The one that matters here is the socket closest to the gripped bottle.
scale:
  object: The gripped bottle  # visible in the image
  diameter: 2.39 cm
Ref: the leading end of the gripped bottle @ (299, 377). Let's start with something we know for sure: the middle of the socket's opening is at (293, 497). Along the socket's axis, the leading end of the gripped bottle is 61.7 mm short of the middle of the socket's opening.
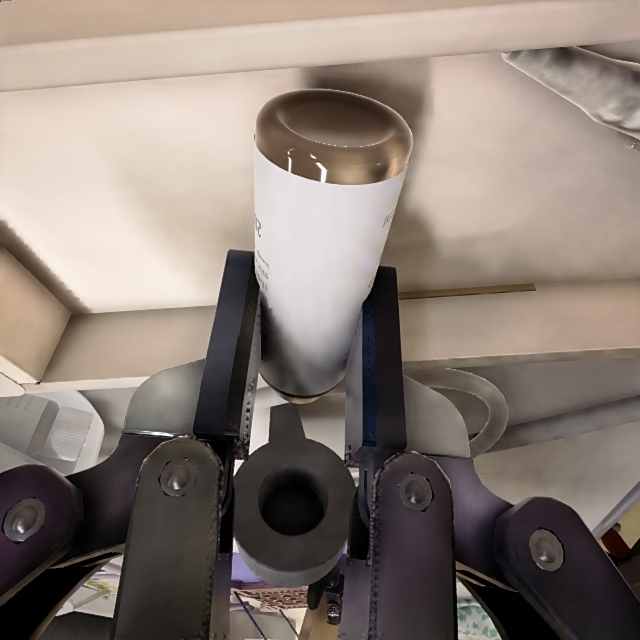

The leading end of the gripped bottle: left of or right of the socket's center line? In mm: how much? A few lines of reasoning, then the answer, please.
Leading end at (299, 377), socket at (293, 497)
Gap along the axis ≈ 61.7 mm
Pushed straight in, it lands at (295, 466)
Its miss has a component of 0.8 px right
Scale that way ≈ 2.66 px/mm
Offset = 0.8 / 2.66 = 0.3 mm
=> 0.3 mm right
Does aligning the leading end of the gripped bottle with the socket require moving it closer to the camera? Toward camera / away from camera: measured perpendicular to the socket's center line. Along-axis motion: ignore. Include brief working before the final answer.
Leading end at (299, 377), socket at (293, 497)
Gap along the axis ≈ 61.7 mm
Pushed straight in, it lands at (295, 466)
Its miss has a component of 30.6 px farther from the camera
Scale that way ≈ 2.68 px/mm
Offset = 30.6 / 2.68 = 11.4 mm
=> yes
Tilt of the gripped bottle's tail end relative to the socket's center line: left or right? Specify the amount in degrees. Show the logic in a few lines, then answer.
Leading end at (299, 377)
50 mm back along its center line: (320, 228)
If it were straight, that would be at (306, 225)
The difference has a component of 14.2 px right
At about 5.47 px/mm, that's 14.2 / 5.47 = 2.6 mm
Its tail end leans asin(2.6 / 50) = 3° that way, so its leading end points left
=> 3° right
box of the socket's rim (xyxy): [257, 462, 328, 535]
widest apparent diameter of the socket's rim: 73 px
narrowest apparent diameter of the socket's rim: 70 px
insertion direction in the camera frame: [-0.06, 0.66, 0.75]
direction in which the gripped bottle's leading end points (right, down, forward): [-0.11, 0.65, 0.75]
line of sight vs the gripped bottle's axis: 33°
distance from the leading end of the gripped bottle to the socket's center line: 11.4 mm
